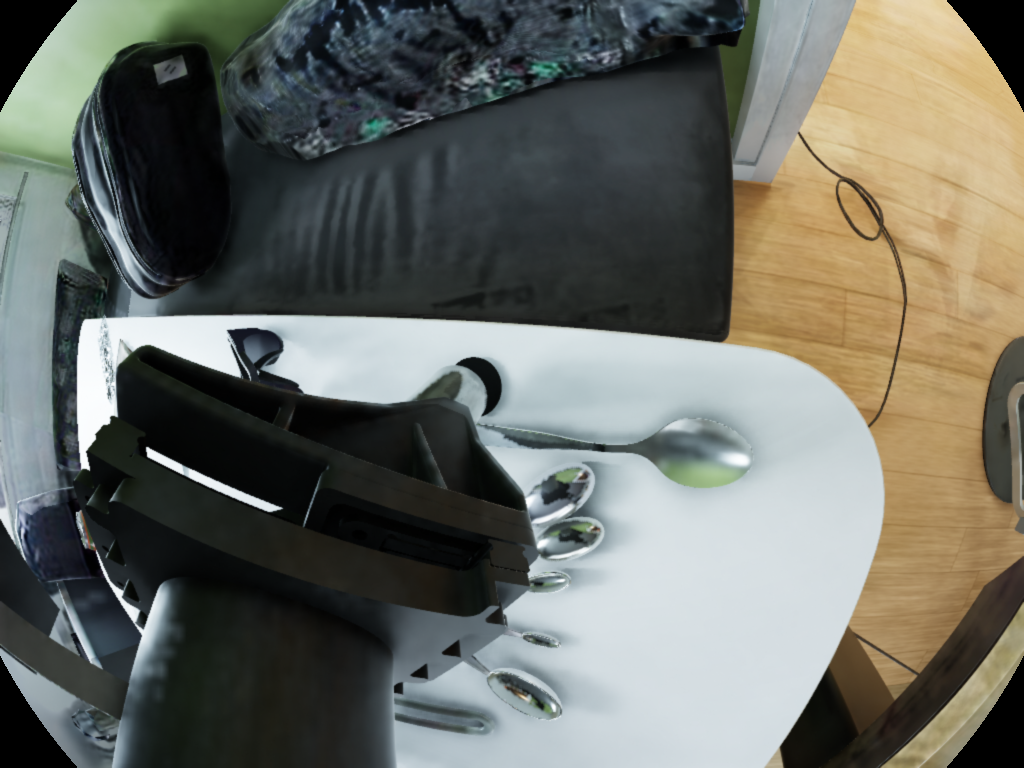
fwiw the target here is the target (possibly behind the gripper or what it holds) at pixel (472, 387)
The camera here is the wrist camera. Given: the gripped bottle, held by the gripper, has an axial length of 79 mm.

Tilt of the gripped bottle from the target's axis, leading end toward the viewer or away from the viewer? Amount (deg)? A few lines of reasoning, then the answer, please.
Leading end at [456, 395]
10 mm back along its center line: [450, 402]
If it were straight, that would be at [447, 395]
The difference has a component of 2.2 px toward the viewer
At about 1.79 px/mm, that's 2.2 / 1.79 = 1.2 mm
Its tail end leans asin(1.2 / 10) = 7° that way, so its leading end points away from the viewer
=> Away, 7 deg
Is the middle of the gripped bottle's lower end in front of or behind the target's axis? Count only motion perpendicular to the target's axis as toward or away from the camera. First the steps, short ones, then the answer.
Leading end at [456, 395], target at [472, 387]
Gap along the axis ≈ 13.0 mm
Pushed straight on, it lands at [467, 394]
Its miss has a component of 5.1 px away from the viewer
Scale that way ≈ 1.67 px/mm
Offset = 5.1 / 1.67 = 3.1 mm
=> Behind
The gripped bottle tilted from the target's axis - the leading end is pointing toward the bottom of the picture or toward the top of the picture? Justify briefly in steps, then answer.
Leading end at [456, 395]
10 mm back along its center line: [450, 402]
If it were straight, that would be at [447, 395]
The difference has a component of 7.1 px toward the bottom of the picture
At about 2.05 px/mm, that's 7.1 / 2.05 = 3.5 mm
Its tail end leans asin(3.5 / 10) = 20° that way, so its leading end points toward the top of the picture
=> Up
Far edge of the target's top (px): [446, 388]
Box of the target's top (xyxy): [446, 357, 500, 417]
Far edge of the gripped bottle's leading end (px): [428, 397]
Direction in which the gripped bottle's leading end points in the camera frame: [0.18, -0.34, 0.92]
